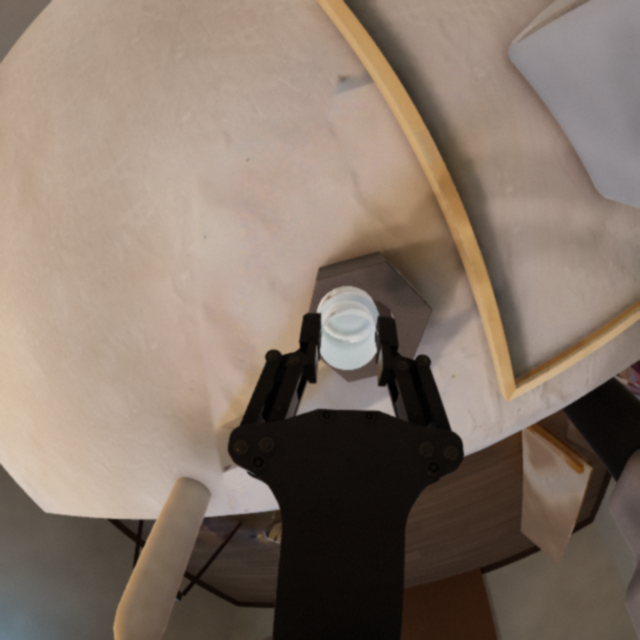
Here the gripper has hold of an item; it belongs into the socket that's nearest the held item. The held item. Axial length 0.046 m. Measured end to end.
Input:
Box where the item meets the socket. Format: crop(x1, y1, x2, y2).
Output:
crop(260, 180, 440, 360)
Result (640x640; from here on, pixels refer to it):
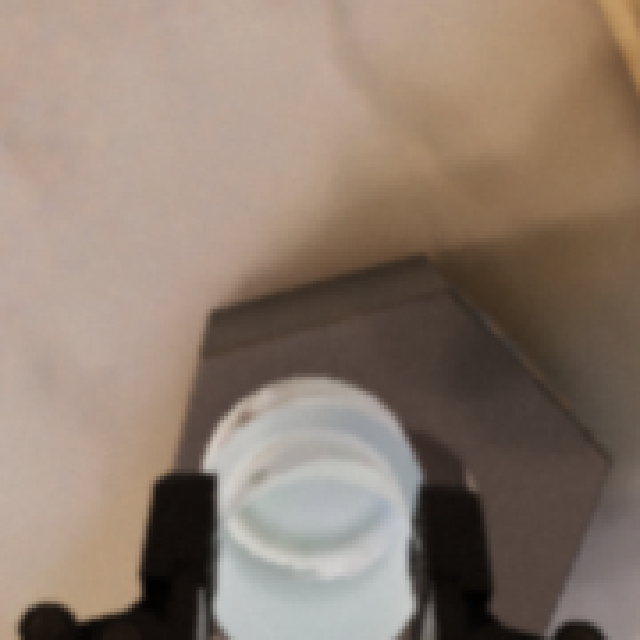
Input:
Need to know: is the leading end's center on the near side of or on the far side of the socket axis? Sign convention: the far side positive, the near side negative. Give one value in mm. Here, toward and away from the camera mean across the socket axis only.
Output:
-23.6
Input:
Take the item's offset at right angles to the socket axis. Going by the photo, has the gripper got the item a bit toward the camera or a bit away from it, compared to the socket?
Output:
A bit toward the camera, 23.6 mm.
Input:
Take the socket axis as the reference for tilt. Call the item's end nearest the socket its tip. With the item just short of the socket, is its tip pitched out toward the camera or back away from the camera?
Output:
Back away from the camera
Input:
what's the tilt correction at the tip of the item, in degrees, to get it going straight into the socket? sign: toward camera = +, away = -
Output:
+3°
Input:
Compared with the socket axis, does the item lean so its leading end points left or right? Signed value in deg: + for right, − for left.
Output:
0
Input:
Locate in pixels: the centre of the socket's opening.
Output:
(378,522)
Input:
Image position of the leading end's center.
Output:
(307,479)
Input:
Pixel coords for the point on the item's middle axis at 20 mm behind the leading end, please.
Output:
(309,519)
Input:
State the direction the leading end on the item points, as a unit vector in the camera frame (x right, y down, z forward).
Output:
[0.06, -0.33, 0.94]
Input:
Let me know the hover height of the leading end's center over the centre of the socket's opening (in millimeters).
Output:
29.7
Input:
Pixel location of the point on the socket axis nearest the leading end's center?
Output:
(391,587)
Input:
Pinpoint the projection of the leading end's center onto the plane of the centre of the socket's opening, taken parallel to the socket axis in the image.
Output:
(303,425)
